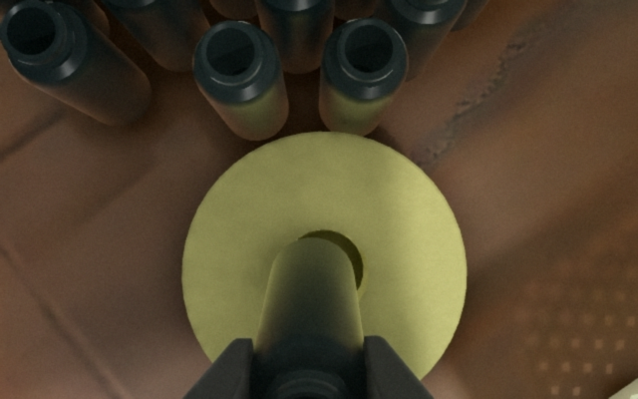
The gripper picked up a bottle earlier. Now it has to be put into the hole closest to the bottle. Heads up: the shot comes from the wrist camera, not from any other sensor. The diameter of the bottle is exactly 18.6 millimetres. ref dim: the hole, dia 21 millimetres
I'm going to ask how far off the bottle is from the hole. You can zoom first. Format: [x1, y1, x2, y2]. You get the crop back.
[160, 89, 470, 399]
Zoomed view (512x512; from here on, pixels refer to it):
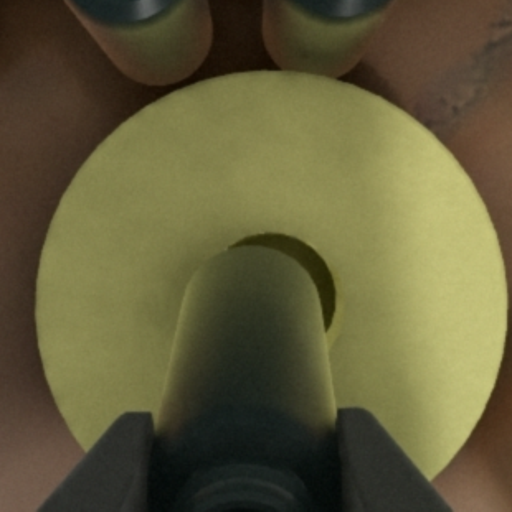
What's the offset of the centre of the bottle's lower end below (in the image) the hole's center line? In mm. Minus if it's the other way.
0.1
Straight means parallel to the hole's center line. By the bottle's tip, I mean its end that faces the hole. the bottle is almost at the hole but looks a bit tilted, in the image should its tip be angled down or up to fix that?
its tip should be angled down.
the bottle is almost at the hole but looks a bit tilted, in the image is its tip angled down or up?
its tip is angled up.
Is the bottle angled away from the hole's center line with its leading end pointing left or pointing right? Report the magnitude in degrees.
1° right
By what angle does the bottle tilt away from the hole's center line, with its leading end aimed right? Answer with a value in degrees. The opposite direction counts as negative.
1
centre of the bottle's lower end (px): (251, 310)
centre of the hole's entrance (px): (271, 304)
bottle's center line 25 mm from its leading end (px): (249, 381)
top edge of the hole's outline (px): (271, 231)
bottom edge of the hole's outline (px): (272, 377)
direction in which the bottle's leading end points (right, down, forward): [0.00, -0.22, 0.98]
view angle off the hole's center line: 3°
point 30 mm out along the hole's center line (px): (276, 318)
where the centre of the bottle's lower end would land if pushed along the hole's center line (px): (251, 305)
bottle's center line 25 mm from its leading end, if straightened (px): (251, 323)
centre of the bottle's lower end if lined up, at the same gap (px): (273, 309)
